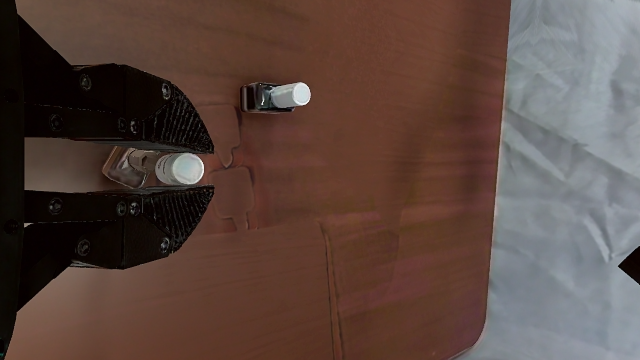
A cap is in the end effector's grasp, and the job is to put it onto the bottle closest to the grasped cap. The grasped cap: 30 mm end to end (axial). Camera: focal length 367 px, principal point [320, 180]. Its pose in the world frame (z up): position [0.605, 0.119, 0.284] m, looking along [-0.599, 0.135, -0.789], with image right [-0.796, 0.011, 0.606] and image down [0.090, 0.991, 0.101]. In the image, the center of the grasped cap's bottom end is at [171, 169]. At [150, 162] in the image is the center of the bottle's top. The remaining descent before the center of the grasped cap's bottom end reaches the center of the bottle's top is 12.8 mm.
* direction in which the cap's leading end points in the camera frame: [-0.60, -0.02, 0.80]

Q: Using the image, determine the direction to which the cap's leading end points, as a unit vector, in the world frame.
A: [0.00, 0.08, -1.00]

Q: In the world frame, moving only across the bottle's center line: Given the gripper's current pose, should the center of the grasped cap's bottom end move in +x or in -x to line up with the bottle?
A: +x

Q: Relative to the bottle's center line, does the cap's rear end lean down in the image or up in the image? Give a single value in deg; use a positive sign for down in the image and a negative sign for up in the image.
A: -5

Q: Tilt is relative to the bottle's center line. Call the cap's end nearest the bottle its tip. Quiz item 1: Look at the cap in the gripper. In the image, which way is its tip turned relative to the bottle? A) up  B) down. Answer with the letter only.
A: B

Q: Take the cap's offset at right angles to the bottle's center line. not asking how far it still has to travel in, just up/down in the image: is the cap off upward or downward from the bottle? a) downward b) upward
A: a

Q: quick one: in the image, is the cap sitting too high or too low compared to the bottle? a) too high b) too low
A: b
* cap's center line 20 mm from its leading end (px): [182, 169]

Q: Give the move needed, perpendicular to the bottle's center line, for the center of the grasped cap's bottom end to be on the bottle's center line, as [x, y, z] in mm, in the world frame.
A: [7.5, -3.5, 0.0]

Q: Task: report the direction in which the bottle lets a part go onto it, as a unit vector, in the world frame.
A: [0.00, 0.00, -1.00]

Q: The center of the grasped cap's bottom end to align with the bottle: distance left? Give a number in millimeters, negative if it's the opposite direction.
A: +7.5

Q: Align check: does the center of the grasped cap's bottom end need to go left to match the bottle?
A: yes
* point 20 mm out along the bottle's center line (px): [159, 164]
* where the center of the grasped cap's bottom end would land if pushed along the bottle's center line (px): [164, 167]
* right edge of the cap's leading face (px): [186, 168]
